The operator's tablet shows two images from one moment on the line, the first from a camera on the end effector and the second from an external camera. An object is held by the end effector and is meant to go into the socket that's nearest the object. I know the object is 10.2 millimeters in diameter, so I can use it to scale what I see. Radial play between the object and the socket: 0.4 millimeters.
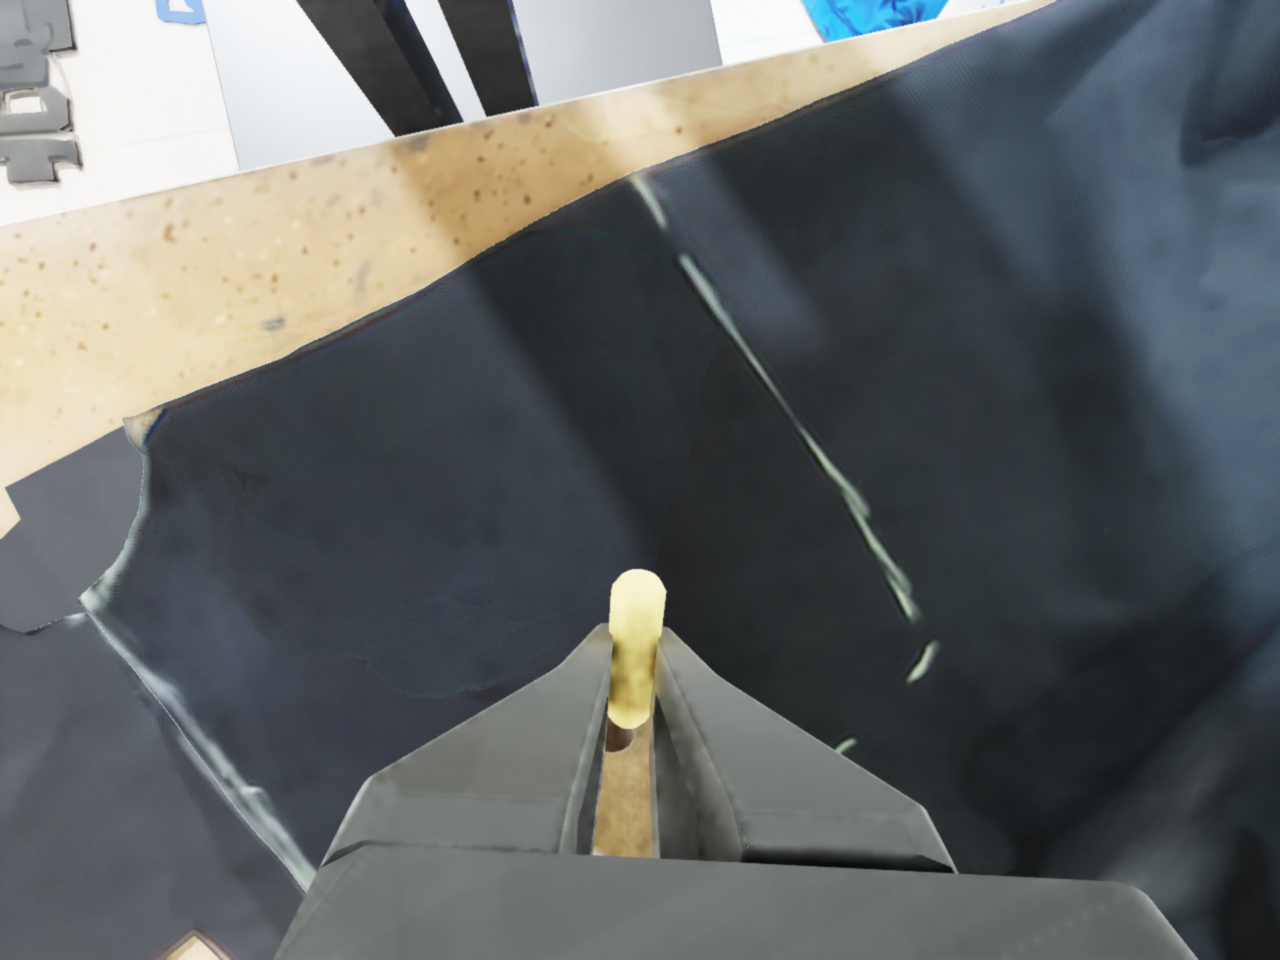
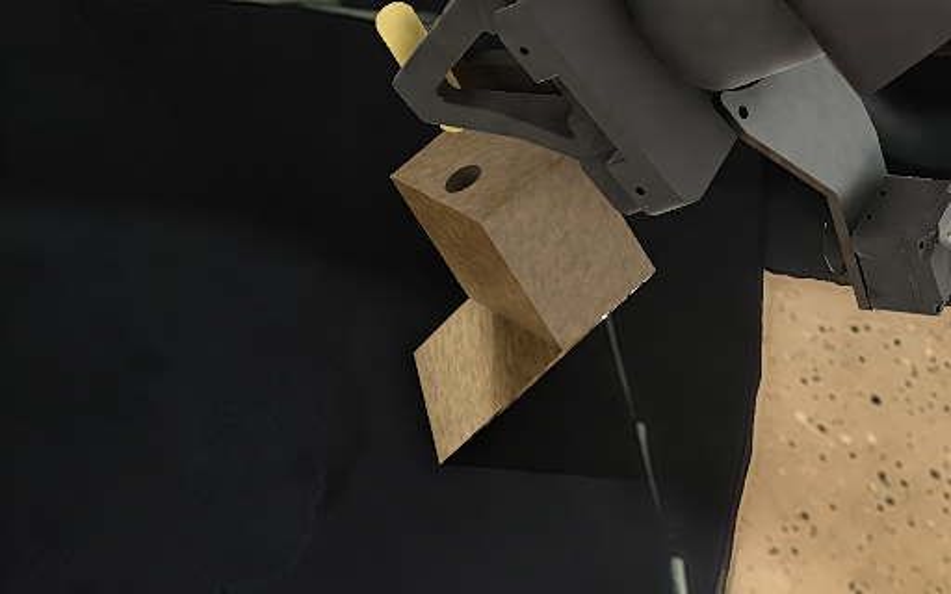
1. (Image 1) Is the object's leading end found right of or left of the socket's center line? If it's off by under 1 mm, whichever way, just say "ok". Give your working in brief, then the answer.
Leading end at [627, 716], socket at [611, 731]
Gap along the axis ≈ 14.6 mm
Pushed straight in, it lands at [625, 757]
Its miss has a component of 15.1 px right
Scale that way ≈ 4.25 px/mm
Offset = 15.1 / 4.25 = 3.6 mm
=> Right

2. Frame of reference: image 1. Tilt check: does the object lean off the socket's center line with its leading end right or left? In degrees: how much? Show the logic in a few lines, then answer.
Leading end at [627, 716]
30 mm back along its center line: [636, 616]
If it were straight, that would be at [634, 616]
The difference has a component of 1.9 px right
At about 5.18 px/mm, that's 1.9 / 5.18 = 0.4 mm
Its tail end leans asin(0.4 / 30) = 1° that way, so its leading end points left
=> 1° left

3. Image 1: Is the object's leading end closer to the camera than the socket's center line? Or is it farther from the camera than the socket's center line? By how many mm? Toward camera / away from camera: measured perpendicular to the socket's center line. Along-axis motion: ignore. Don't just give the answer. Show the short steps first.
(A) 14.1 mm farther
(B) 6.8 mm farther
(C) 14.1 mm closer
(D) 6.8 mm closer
Image 1: leading end at [627, 716], socket at [611, 731]
Image 2: leading end at [462, 125], socket at [463, 178]
Let g be the gap along the axis, d the offset away from image 1's camera, and s the offset to the right in image 1
s ≈ 3.6 mm
In image 1 it looks 3.0 mm out along the axis: 0.59 g + 0.81 d - 0.02 s = 3.0
In image 2 it looks 11.7 mm out along the axis: 0.88 g + 0.34 d + 0.33 s = 11.7
Solving: g = 14.6 mm, d = -6.8 mm
=> D
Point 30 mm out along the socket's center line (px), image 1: [615, 642]
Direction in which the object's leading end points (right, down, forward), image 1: [-0.07, 0.85, 0.52]
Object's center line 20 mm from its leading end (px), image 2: [424, 66]
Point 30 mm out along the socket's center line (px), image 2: [407, 92]
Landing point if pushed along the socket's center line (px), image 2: [488, 167]
